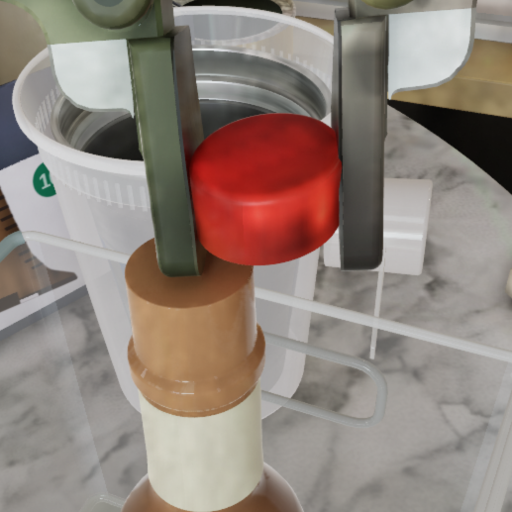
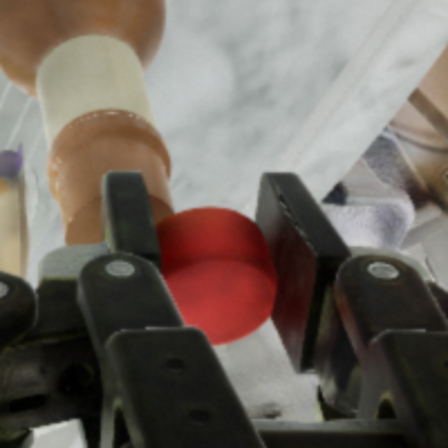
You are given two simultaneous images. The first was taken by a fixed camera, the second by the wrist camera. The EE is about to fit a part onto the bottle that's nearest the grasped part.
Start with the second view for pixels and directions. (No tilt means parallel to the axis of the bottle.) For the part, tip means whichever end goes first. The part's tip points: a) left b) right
b
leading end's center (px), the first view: (268, 217)
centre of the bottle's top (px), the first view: (188, 265)
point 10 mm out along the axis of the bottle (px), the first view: (182, 216)
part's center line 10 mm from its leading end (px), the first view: (263, 164)
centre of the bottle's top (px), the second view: (121, 235)
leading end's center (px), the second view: (200, 255)
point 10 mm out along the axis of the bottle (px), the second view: (127, 271)
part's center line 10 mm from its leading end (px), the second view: (207, 295)
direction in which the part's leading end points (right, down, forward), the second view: [0.01, -0.68, 0.73]
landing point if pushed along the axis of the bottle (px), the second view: (192, 226)
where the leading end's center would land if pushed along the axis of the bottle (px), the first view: (269, 258)

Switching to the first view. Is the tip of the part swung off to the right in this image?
Yes.

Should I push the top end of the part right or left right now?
Right
